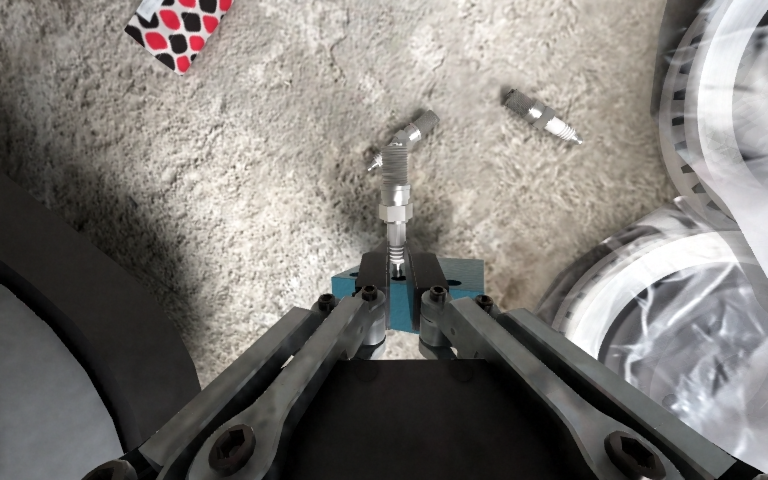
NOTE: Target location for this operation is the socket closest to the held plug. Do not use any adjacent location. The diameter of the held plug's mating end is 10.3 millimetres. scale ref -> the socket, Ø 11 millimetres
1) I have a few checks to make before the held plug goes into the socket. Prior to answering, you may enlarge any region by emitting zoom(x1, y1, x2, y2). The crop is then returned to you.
zoom(350, 220, 450, 320)
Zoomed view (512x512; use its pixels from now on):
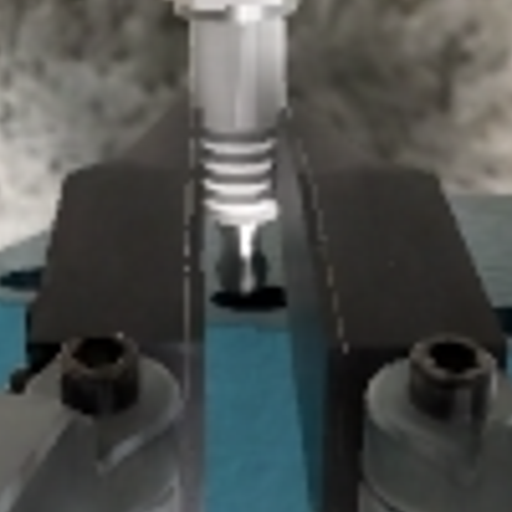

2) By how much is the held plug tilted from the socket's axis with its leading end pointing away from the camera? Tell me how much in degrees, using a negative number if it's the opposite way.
+13

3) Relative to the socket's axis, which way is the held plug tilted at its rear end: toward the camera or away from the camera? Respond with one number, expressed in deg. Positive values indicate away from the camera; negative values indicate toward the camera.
-13

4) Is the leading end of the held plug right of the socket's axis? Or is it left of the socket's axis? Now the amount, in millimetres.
Left, 2 mm

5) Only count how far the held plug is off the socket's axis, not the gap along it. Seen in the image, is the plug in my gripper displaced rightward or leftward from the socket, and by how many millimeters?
Leftward, 2 mm

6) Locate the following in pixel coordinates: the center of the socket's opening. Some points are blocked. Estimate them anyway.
(256, 297)

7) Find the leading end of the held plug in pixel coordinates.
(242, 282)

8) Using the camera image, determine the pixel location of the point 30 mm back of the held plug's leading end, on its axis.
(236, 41)

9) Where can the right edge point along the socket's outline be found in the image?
(303, 297)

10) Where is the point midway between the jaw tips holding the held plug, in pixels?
(236, 115)

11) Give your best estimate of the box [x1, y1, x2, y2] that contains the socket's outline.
[210, 285, 303, 311]

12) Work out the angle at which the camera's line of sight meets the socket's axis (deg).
74°

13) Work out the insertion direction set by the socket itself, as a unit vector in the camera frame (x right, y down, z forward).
[0.03, 0.99, 0.11]

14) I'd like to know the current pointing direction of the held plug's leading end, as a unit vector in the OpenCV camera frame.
[0.04, 0.94, 0.33]

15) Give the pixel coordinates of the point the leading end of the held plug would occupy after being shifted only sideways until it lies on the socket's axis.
(256, 281)

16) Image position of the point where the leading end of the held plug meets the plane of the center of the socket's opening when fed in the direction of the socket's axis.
(243, 298)

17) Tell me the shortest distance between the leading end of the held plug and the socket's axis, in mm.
2 mm
